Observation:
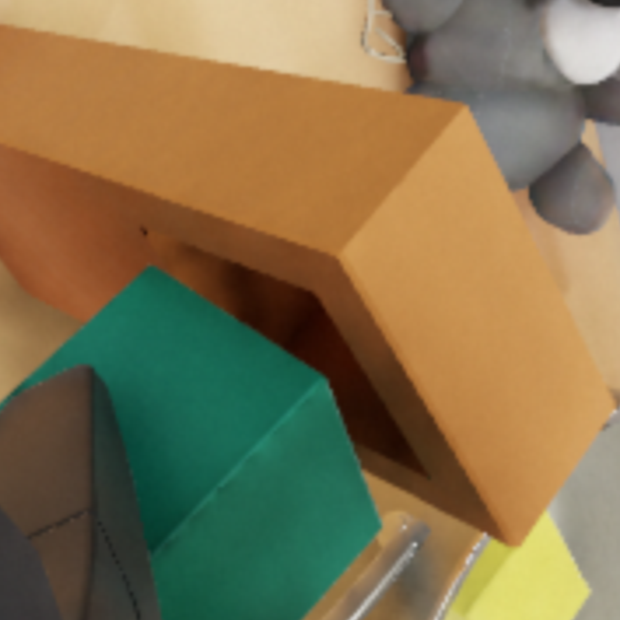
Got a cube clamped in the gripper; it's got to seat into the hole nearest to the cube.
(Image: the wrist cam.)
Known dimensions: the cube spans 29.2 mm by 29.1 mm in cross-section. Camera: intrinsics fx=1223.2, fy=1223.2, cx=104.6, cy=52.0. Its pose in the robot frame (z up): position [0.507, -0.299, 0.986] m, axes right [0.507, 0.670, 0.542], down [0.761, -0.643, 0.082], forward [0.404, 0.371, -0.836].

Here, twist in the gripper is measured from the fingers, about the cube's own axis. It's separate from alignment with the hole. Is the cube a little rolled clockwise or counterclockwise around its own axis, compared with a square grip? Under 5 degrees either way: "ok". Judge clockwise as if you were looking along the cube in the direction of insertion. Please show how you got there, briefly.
Across its leading end, its midline runs from (186, 335) to (359, 456)
Square in the fingers, that would run from (197, 354) to (348, 435)
So it's rolled about 14° clockwise
Final answer: clockwise
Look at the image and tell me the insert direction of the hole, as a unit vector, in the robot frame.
[0.00, 1.00, 0.00]
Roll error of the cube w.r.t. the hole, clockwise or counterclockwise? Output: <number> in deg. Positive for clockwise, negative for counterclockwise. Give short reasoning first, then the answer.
Across its leading end, its midline runs from (186, 335) to (359, 456)
Matched to the hole, that would run from (194, 350) to (351, 439)
So it's rolled about 11° clockwise
Final answer: 11
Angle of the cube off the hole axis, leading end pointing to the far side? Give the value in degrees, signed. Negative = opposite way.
1
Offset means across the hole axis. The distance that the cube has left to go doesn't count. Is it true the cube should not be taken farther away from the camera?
Yes
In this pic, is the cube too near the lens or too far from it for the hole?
Too far
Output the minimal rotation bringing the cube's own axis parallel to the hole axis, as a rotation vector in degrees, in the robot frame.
[-2, 0, 4]
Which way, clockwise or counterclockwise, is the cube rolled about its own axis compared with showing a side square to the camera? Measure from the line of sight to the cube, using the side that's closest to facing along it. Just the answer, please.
counterclockwise
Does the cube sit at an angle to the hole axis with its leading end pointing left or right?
right
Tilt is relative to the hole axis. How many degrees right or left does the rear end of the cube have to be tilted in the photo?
4° right.
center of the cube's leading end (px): (266, 391)
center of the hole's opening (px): (278, 347)
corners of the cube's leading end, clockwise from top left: (150, 260), (328, 375), (386, 527), (218, 403)
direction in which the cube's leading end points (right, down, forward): [0.72, -0.59, 0.36]
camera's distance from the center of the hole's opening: 14.6 cm
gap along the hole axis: 3.0 mm
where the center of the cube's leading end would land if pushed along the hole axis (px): (281, 372)
